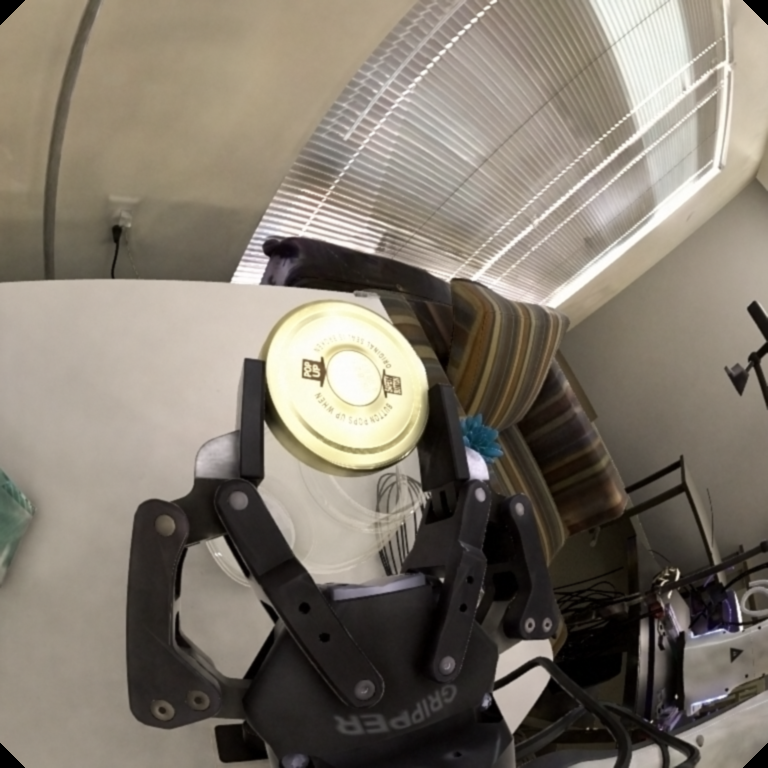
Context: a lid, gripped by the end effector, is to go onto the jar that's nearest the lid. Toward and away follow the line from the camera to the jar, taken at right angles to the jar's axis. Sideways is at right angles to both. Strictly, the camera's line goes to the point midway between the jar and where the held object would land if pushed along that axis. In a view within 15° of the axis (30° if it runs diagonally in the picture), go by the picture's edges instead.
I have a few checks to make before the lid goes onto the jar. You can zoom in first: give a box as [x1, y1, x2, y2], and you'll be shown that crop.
[150, 170, 550, 570]
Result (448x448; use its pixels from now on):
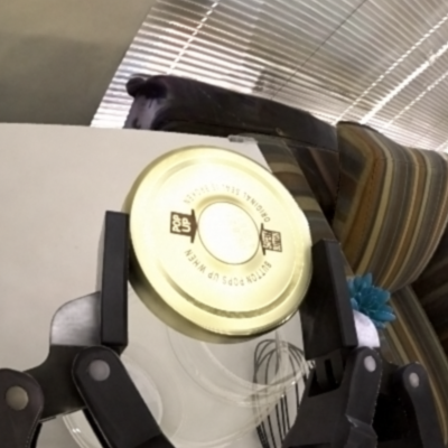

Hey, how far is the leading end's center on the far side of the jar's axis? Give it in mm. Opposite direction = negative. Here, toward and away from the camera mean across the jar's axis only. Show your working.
Leading end at x=216, y=243, jar at x=257, y=315
Gap along the axis ≈ 13.5 mm
Pushed straight on, it lands at x=197, y=263
Its miss has a component of 14.0 px nearer to the camera
Scale that way ≈ 2.05 px/mm
Offset = 14.0 / 2.05 = 6.8 mm
Answer: -6.8

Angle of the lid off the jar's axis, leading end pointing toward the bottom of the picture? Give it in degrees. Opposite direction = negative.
-3

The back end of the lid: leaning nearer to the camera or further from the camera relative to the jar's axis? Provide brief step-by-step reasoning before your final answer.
If it were straight, the lid would be seen about 46° from end-on
It's seen about 34° from end-on
Its back end leans 46 - 34 = 12° nearer to the camera, so its leading end points further from the camera
Answer: nearer

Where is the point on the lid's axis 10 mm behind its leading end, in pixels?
x=230, y=231

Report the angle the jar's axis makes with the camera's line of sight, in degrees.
44°

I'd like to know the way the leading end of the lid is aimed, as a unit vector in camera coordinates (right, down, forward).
[-0.50, 0.39, 0.77]

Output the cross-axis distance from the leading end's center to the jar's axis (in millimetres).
28.8 mm
